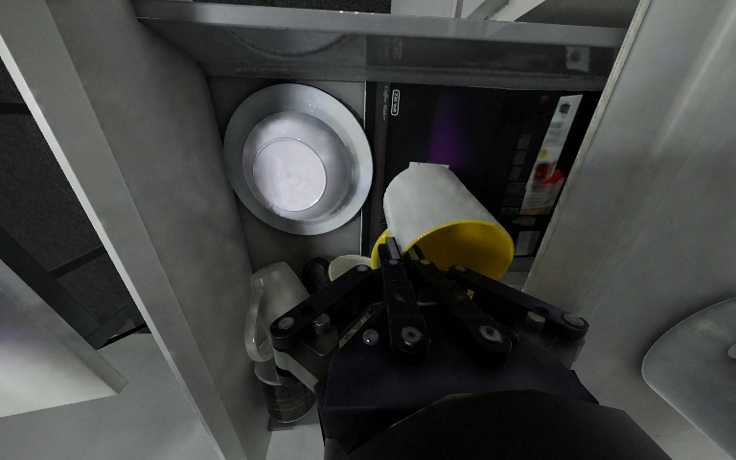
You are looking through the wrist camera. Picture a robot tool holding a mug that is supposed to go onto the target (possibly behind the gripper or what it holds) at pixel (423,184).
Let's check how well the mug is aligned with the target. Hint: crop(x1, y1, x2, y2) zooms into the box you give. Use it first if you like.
crop(250, 20, 570, 340)
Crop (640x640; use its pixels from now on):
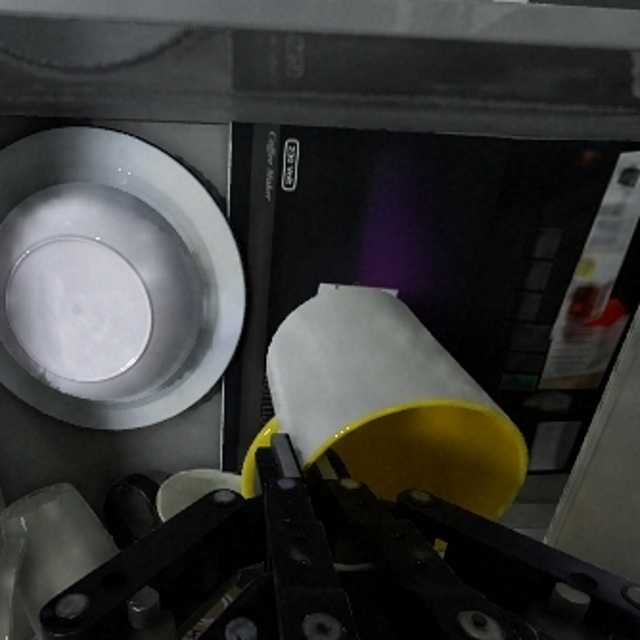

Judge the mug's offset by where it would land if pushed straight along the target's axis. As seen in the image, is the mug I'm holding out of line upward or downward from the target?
downward

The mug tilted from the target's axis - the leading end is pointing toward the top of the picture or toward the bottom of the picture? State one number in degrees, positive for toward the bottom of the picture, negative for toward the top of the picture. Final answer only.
-12.3

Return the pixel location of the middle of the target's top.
(346, 328)

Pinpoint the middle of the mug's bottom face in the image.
(341, 359)

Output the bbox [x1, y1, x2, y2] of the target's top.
[219, 120, 513, 473]

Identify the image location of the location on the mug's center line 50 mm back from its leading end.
(369, 417)

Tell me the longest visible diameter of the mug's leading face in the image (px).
158 px

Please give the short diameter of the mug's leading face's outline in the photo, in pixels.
127 px

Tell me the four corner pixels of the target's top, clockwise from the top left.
(229, 120), (513, 136), (427, 472), (219, 473)

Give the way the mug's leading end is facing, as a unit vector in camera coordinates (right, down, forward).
[-0.05, -0.60, 0.79]

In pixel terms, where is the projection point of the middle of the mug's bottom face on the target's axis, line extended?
(373, 350)

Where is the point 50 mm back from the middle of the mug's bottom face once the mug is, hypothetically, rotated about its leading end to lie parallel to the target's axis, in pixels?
(376, 395)

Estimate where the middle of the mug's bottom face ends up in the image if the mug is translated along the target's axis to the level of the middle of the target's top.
(319, 336)
